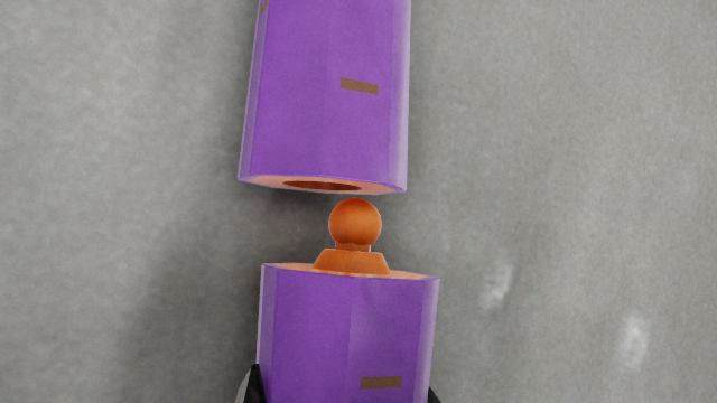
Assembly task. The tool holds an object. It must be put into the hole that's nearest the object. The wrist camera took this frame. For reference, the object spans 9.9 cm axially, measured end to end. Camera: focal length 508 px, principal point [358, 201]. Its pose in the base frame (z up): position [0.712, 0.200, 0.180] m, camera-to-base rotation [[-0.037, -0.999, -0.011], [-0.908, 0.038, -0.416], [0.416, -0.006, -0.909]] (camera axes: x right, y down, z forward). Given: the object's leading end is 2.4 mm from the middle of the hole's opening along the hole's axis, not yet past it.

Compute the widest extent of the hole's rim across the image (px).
77
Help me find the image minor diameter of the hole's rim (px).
7
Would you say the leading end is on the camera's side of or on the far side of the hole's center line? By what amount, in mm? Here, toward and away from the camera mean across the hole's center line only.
Unclear from this view: probably between 10.0 mm to the camera's side and 1.0 mm to the far side. I'd look again from closer, or from another side.
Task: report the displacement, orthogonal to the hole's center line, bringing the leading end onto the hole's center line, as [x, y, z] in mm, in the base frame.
[0.5, 5.2, -7.2]
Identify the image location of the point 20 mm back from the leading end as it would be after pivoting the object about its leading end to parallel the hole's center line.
[350, 294]
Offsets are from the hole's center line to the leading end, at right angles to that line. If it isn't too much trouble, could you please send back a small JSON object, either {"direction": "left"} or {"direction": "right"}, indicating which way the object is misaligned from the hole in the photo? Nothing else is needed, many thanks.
{"direction": "right"}
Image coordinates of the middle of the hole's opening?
[322, 185]
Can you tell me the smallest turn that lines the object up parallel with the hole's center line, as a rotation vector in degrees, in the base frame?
[0, -1, 1]
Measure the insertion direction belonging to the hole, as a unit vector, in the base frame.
[0.99, -0.13, -0.02]
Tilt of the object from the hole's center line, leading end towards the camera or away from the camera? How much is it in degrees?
1 degree away
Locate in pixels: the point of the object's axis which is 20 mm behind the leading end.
[349, 294]
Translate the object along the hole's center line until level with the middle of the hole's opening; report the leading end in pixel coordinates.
[358, 186]
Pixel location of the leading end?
[357, 197]
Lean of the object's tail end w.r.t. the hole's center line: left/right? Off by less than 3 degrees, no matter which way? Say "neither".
neither
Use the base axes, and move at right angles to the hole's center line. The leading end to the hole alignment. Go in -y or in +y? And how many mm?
5.2 mm +y
